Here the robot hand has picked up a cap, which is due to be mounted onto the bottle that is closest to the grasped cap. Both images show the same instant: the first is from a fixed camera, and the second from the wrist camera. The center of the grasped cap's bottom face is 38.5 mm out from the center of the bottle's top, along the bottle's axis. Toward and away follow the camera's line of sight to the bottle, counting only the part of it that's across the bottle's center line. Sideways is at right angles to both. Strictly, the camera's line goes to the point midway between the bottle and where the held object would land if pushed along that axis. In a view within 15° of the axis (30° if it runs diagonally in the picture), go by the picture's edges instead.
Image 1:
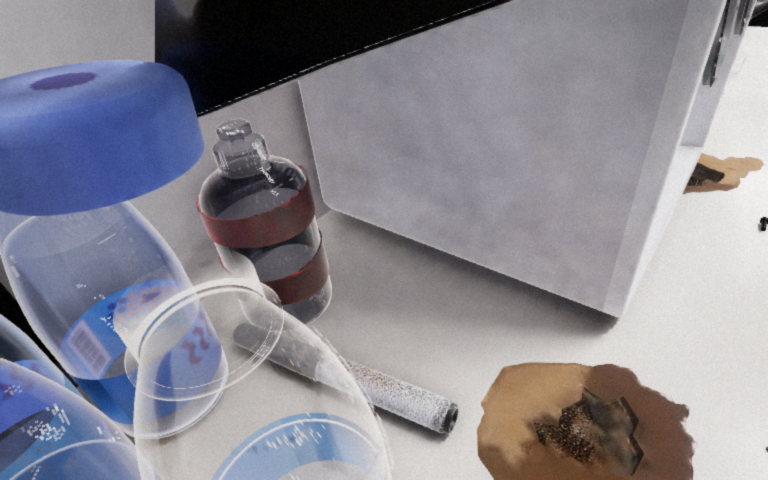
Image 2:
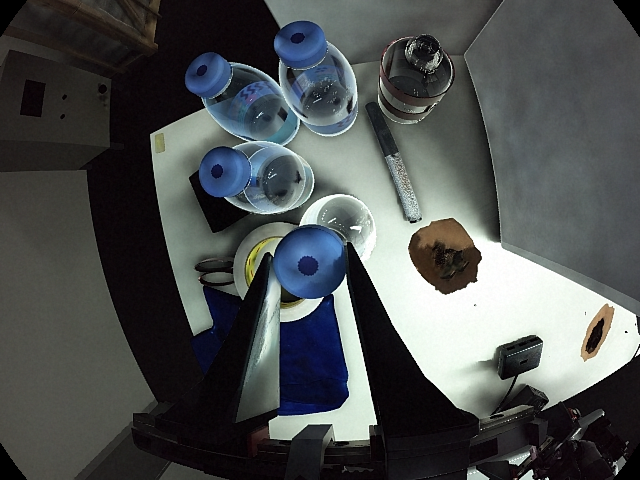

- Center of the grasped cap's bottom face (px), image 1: (103, 164)
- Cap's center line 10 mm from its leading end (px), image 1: (75, 102)
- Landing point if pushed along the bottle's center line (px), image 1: (190, 326)
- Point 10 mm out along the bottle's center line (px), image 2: (325, 251)
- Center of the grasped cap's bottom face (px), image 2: (312, 258)
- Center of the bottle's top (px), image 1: (205, 328)
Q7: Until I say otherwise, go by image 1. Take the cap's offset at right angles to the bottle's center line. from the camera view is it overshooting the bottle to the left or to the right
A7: to the left
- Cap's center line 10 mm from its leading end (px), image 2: (309, 264)
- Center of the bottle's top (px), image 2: (327, 248)
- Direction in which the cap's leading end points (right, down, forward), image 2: [0.10, -0.20, 0.97]
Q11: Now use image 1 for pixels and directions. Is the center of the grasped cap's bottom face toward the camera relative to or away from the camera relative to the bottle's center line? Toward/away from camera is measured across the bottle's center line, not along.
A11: Away
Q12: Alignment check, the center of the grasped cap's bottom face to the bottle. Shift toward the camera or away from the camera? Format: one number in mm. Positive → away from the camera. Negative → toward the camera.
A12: -3.0
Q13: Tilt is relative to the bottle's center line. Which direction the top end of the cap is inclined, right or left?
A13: It is inclined to the right.
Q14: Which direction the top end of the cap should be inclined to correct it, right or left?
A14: It should be inclined to the left.
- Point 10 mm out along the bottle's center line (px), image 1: (188, 294)
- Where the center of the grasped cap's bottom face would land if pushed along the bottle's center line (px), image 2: (324, 242)
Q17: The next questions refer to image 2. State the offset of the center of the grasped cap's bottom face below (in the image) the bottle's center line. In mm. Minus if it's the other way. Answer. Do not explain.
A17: -3.2
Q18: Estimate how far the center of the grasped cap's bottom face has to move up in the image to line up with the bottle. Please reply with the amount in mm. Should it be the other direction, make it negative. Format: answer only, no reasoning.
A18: -3.2
